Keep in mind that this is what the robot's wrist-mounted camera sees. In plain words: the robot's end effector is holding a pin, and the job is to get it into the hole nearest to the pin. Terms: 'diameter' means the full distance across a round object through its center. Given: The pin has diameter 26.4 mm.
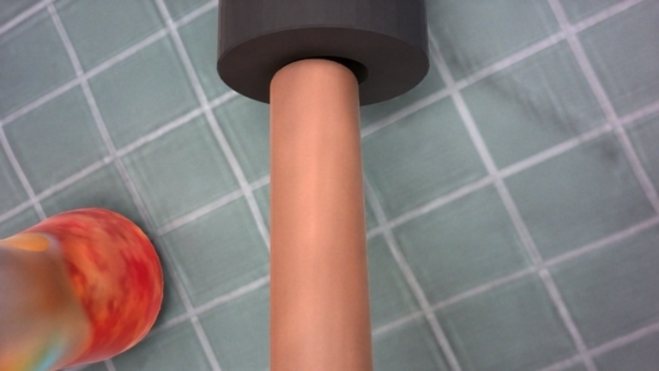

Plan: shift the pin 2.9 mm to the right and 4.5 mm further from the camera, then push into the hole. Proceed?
Not yet. Tilt the pin's rear end 9° further from the camera, pivoting on its leading end. Then make that move, and slide it straight in.
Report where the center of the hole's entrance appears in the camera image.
(323, 74)
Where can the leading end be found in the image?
(313, 77)
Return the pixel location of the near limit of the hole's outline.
(323, 55)
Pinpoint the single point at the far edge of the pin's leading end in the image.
(314, 98)
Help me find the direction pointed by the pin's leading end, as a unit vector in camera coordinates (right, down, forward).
[-0.03, -0.93, 0.36]
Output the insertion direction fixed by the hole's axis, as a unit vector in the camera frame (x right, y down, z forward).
[-0.01, -0.98, 0.22]
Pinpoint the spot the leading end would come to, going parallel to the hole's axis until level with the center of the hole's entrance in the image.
(313, 69)
